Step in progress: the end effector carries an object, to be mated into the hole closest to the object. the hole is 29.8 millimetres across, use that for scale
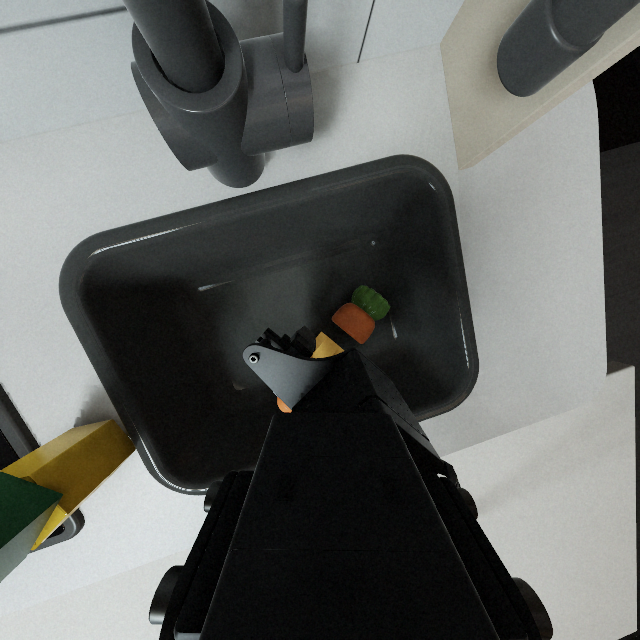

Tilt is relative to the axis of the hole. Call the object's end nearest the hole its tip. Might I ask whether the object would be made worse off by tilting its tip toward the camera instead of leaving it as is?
No

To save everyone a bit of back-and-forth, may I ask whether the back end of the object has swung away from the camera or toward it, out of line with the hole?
Toward

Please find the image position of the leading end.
(336, 343)

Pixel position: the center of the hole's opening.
(346, 332)

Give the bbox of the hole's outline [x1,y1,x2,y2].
[332, 321, 359, 342]

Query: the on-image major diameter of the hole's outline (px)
34 px

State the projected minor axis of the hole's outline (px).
0 px

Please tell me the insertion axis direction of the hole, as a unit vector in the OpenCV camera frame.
[0.63, -0.78, -0.04]

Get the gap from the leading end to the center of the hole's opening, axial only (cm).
1.24 cm

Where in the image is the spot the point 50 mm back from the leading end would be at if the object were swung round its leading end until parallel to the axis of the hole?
(297, 390)

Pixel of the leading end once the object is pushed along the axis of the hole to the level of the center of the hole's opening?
(345, 331)
